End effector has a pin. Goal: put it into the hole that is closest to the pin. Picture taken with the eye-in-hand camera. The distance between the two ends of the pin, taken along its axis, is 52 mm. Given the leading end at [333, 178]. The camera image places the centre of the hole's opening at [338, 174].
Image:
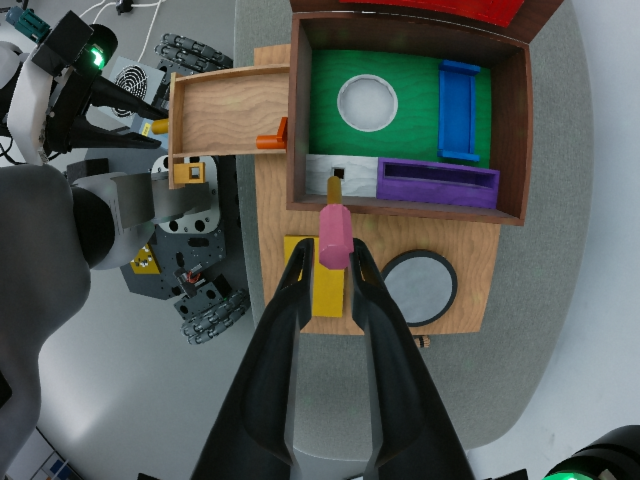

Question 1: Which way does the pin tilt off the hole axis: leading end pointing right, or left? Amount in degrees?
Left, 4°

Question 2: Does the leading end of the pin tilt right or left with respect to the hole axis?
Left

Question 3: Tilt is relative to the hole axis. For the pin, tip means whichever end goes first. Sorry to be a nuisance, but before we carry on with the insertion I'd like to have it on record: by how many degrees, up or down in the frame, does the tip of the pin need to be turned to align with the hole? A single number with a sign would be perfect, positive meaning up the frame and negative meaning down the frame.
-25°

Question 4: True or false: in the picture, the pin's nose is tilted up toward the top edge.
True
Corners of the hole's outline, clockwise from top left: [331, 167], [345, 168], [344, 181], [331, 181]
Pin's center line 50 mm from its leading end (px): [336, 254]
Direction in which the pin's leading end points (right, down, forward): [0.03, -0.65, 0.76]
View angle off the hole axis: 4°
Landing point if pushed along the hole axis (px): [338, 174]
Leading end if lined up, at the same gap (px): [333, 178]
